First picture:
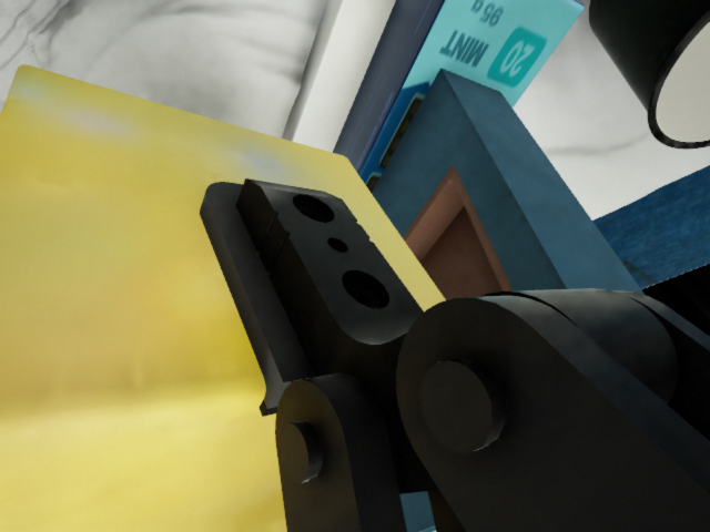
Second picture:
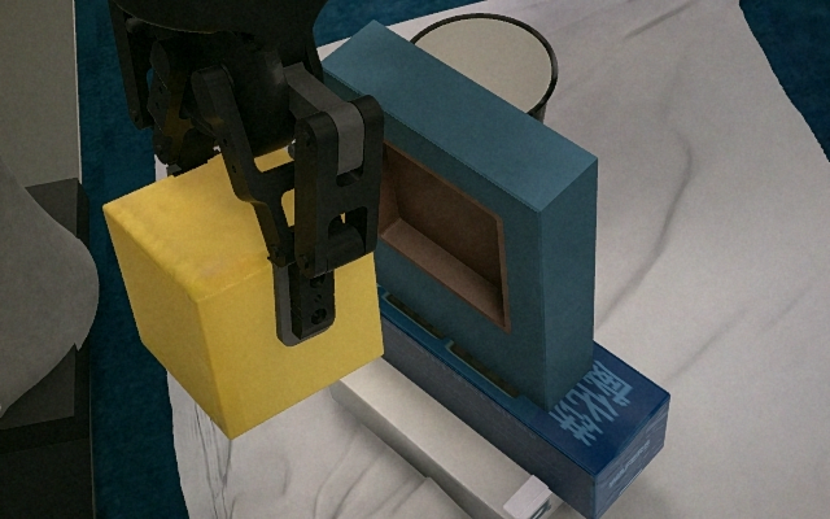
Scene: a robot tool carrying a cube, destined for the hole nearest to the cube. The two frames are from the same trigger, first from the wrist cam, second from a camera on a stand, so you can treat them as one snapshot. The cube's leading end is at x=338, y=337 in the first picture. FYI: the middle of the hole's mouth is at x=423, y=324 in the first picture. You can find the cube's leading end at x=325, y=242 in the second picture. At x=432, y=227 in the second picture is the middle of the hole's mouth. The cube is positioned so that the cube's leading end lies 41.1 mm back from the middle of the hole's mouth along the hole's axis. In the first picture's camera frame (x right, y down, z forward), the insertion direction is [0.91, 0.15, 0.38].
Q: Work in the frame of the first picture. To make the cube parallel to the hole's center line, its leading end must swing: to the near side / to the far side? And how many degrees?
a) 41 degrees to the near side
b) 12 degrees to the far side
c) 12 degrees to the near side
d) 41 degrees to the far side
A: c

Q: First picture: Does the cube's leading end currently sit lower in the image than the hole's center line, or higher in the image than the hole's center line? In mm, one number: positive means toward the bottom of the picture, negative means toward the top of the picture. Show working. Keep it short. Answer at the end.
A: Leading end at x=338, y=337, hole at x=423, y=324
Gap along the axis ≈ 41.1 mm
Pushed straight in, it lands at x=464, y=349
Its miss has a component of 20.9 px toward the bottom of the picture
Scale that way ≈ 3.05 px/mm
Offset = 20.9 / 3.05 = 6.9 mm
So: 6.9

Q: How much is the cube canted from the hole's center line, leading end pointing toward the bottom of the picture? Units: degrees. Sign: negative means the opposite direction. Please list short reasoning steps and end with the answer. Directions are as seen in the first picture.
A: Leading end at x=338, y=337
50 mm back along its center line: x=124, y=341
If it were straight, that would be at x=127, y=317
The difference has a component of 20.9 px toward the bottom of the picture
At about 4.92 px/mm, that's 20.9 / 4.92 = 4.2 mm
Its back end leans asin(4.2 / 50) = 5° that way, so its leading end points toward the top of the picture
So: -5

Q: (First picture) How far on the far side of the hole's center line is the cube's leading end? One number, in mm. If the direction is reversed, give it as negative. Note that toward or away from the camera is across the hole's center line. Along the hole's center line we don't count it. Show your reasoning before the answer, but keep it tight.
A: The first picture: leading end at x=338, y=337, hole at x=423, y=324
The second picture: leading end at x=325, y=242, hole at x=432, y=227
Let g be the gap along the axis, d the offset away from the first picture's camera, and s the offset downward in the first picture
s ≈ 6.8 mm
In the first picture it looks 21.7 mm out along the axis: 0.84 g + 0.54 d - 0.01 s = 21.7
In the second picture it looks -23.3 mm across the axis (down is positive): 1.0 d + 0.05 s = -23.3
Solving: g = 41.1 mm, d = -23.6 mm
So: -23.6

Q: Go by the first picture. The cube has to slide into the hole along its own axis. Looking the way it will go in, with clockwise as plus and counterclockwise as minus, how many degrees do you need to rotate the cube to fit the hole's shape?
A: +9°

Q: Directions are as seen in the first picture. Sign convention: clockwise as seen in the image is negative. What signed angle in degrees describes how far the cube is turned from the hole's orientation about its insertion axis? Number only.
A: 9
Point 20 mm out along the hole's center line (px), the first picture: x=373, y=318
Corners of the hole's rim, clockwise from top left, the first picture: x=451, y=175, x=540, y=376, x=395, y=468, x=364, y=298
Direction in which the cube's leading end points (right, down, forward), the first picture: [0.82, 0.09, 0.57]
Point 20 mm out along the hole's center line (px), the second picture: x=397, y=258
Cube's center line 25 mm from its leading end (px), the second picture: x=271, y=271
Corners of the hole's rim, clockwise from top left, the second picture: x=354, y=121, x=496, y=218, x=505, y=328, x=379, y=235
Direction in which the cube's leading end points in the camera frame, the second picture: [0.79, -0.43, 0.44]
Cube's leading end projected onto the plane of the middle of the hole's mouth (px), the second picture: x=399, y=179
